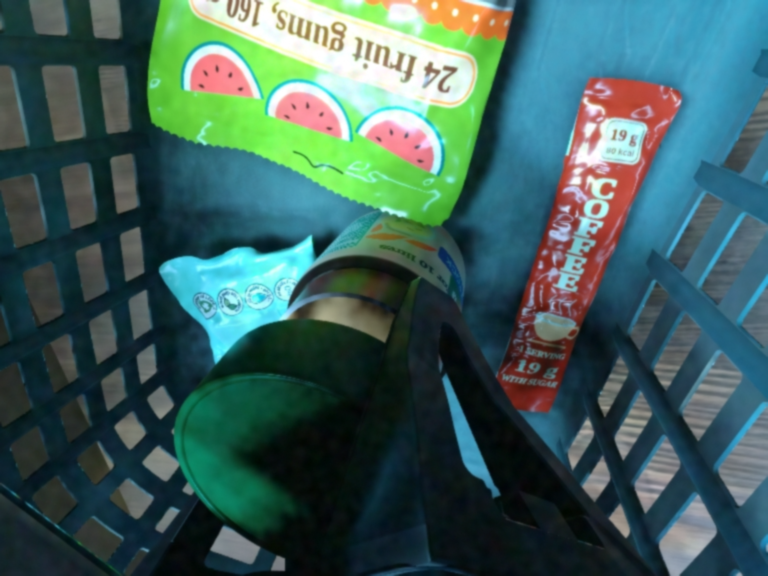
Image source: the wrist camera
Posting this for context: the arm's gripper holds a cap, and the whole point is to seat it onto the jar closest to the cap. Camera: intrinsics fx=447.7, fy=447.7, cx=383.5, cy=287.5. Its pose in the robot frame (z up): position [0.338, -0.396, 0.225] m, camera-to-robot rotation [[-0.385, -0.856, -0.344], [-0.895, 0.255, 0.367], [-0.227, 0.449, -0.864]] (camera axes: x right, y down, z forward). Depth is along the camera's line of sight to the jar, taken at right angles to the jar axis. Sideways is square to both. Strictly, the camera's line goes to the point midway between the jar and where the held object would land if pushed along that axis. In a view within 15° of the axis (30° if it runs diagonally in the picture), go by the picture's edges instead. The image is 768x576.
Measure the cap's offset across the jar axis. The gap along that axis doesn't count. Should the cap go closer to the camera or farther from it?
Farther

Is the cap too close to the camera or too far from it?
Too close

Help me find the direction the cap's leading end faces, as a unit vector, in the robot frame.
[0.01, -0.01, -1.00]

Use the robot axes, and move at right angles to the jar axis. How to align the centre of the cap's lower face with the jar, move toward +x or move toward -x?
-x

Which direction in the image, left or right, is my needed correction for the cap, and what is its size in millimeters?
Left, 1 mm

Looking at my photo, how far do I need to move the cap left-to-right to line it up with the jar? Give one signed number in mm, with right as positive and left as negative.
-1 mm

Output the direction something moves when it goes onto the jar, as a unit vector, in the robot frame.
[0.00, 0.00, -1.00]
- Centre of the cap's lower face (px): [328, 423]
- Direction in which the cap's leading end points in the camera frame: [0.24, -0.46, 0.86]
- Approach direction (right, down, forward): [0.23, -0.45, 0.86]
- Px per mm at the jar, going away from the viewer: 2.3
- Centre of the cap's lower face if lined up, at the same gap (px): [320, 434]
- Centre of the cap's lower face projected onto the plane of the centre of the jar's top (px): [359, 359]
